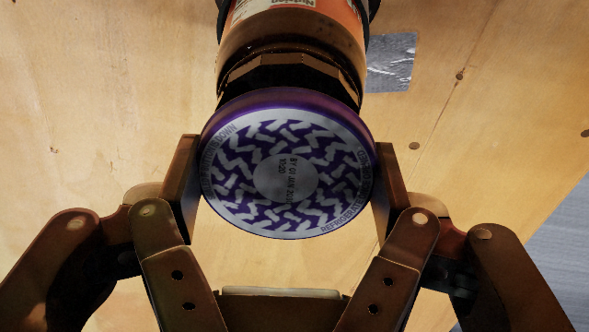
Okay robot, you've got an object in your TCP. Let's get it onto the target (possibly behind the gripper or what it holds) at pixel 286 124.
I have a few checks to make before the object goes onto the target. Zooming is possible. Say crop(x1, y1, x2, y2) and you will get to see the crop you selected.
crop(110, 0, 430, 320)
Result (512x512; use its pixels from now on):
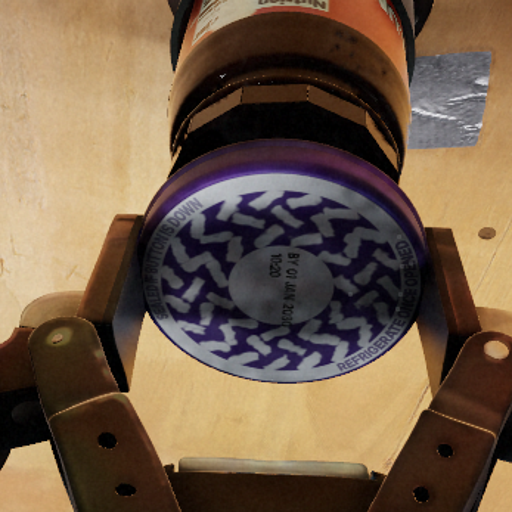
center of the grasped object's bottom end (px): (282, 261)
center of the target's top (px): (283, 199)
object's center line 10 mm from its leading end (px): (280, 290)
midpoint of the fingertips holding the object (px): (283, 236)
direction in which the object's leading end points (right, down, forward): [0.03, -0.65, 0.76]
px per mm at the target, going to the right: 3.8
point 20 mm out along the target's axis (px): (279, 252)
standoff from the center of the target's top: 25 mm
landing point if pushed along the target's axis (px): (287, 192)
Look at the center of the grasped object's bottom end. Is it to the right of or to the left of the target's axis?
right
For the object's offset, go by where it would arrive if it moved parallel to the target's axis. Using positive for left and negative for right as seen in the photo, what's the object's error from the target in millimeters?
-1 mm
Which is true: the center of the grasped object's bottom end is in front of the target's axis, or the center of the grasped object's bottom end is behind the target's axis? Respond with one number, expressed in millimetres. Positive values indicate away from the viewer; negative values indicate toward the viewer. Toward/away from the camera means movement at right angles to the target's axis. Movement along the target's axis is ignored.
-2
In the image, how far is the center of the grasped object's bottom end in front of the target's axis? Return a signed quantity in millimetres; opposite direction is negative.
2
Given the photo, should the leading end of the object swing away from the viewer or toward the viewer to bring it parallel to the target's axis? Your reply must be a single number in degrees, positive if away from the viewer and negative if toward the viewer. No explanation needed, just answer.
-4
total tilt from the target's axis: 4°
